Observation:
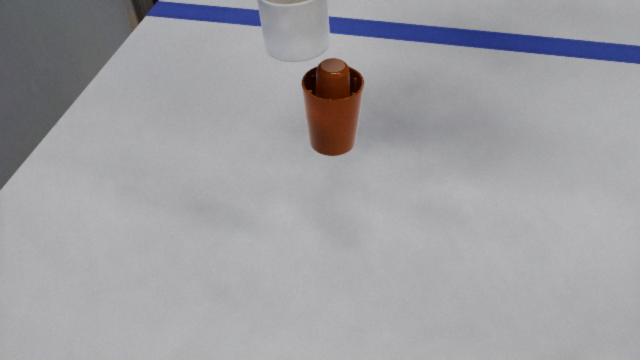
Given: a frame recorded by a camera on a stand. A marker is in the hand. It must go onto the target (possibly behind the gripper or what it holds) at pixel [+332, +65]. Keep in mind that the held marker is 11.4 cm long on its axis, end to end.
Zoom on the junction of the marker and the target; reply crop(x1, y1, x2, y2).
crop(200, 0, 360, 160)
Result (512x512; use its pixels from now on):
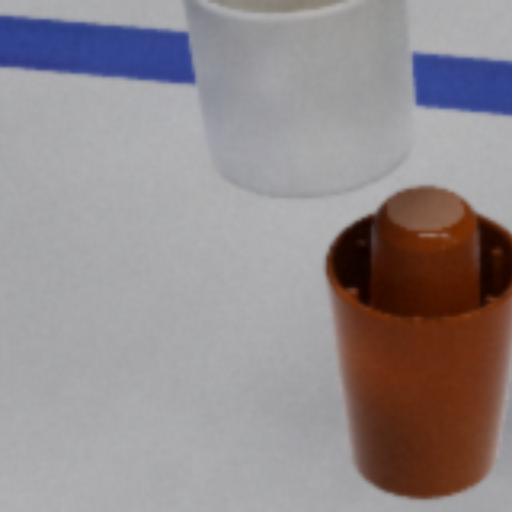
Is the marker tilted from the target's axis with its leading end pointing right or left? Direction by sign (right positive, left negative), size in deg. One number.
+3.2
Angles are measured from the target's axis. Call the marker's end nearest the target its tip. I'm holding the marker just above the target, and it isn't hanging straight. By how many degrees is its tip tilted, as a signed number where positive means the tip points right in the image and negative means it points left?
3.2°
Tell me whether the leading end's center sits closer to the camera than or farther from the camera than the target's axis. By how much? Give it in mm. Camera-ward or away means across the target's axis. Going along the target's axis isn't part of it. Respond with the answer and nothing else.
Farther, 2 mm
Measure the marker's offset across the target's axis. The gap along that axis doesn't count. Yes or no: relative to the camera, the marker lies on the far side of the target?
Yes
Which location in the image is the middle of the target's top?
(425, 209)
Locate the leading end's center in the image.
(312, 142)
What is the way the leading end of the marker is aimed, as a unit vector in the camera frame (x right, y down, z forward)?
[0.07, 0.70, 0.71]
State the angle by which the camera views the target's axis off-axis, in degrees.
55.7°
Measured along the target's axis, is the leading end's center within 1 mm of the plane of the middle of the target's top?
No
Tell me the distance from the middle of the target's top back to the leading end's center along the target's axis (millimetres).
6 mm
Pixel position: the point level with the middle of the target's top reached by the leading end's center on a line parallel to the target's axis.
(315, 199)
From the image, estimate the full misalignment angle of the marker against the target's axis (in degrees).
3.4°
